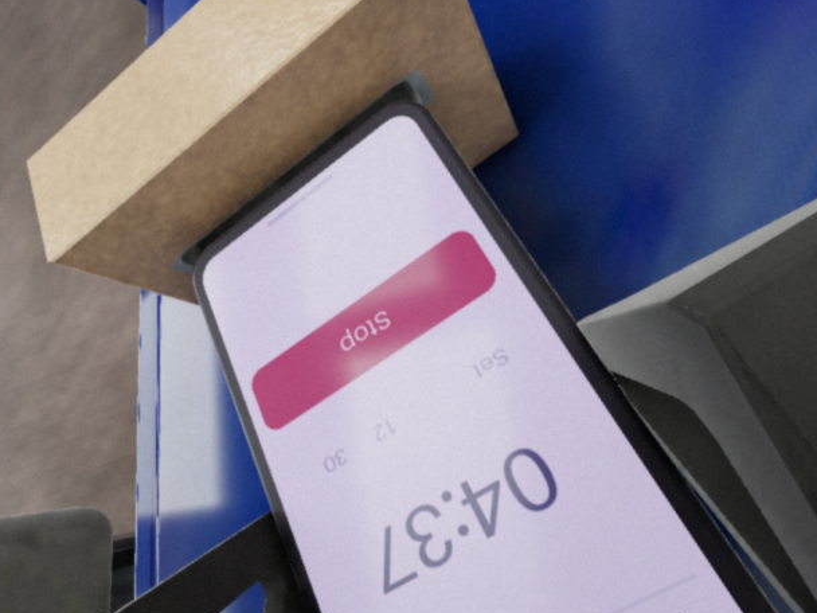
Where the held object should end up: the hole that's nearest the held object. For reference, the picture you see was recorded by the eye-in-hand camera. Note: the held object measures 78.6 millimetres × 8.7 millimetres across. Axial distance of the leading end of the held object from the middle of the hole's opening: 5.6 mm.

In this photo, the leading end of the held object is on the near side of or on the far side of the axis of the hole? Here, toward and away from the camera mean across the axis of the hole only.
Near side
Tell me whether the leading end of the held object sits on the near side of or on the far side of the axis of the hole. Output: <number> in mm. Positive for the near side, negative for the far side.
+6
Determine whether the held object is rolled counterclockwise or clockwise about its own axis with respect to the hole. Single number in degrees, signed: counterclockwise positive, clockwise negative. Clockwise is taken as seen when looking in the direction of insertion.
0
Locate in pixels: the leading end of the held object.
(298, 184)
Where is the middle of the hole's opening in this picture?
(298, 184)
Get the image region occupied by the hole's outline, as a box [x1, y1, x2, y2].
[176, 76, 425, 272]
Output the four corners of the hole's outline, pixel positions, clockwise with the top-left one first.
(176, 259), (406, 76), (425, 105), (209, 272)
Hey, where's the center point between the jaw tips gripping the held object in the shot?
(436, 442)
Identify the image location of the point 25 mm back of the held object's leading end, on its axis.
(334, 256)
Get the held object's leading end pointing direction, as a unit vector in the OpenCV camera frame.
[-0.45, -0.81, 0.39]
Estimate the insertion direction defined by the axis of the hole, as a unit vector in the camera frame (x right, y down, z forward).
[-0.45, -0.81, 0.39]
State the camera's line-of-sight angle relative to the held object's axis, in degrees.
50
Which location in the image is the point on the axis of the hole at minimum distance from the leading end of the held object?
(305, 198)
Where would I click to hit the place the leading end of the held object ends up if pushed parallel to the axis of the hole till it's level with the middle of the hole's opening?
(291, 170)
